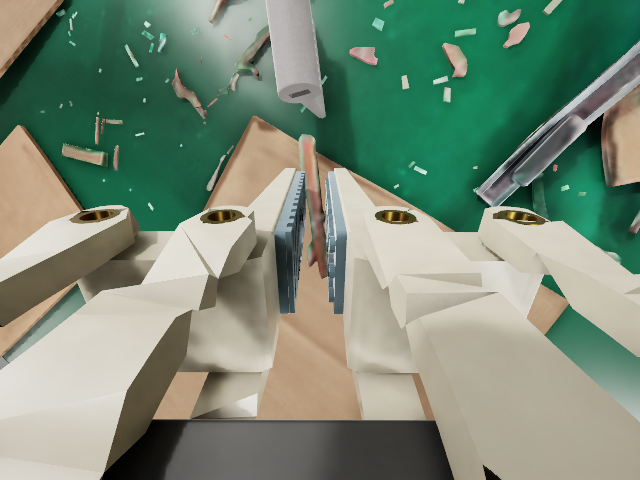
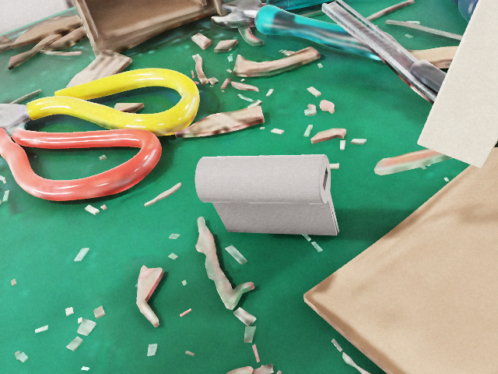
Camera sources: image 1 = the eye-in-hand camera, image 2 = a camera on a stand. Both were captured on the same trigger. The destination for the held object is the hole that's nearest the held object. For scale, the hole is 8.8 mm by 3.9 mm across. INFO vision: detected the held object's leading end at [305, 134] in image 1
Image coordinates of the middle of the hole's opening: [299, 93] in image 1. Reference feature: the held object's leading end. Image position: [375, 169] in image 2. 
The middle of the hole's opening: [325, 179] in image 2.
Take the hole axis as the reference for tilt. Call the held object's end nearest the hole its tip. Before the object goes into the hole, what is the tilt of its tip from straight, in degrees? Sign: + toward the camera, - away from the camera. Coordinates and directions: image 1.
-15°
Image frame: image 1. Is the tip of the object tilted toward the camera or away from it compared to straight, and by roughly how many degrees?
Away from the camera, 15°
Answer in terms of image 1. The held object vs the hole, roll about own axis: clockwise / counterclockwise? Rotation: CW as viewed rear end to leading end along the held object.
Clockwise
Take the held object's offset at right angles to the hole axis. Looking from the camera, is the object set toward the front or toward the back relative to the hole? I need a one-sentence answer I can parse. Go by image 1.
It is set toward the front.
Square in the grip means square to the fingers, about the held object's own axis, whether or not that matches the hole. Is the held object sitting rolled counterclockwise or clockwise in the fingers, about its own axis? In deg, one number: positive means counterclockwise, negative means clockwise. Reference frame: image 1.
10
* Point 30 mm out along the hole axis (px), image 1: [309, 167]
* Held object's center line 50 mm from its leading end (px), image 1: [321, 257]
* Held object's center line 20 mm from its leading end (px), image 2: [433, 155]
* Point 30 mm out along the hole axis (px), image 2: [412, 178]
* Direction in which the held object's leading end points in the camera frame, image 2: [-0.86, 0.22, 0.46]
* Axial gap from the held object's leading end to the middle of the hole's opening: 1.78 cm
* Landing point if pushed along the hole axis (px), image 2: [324, 169]
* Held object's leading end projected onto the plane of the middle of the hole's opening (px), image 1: [299, 89]
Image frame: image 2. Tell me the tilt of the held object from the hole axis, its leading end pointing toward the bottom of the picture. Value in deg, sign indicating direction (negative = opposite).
13
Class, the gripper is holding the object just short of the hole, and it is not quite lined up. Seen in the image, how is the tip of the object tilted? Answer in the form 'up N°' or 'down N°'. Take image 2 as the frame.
down 13°
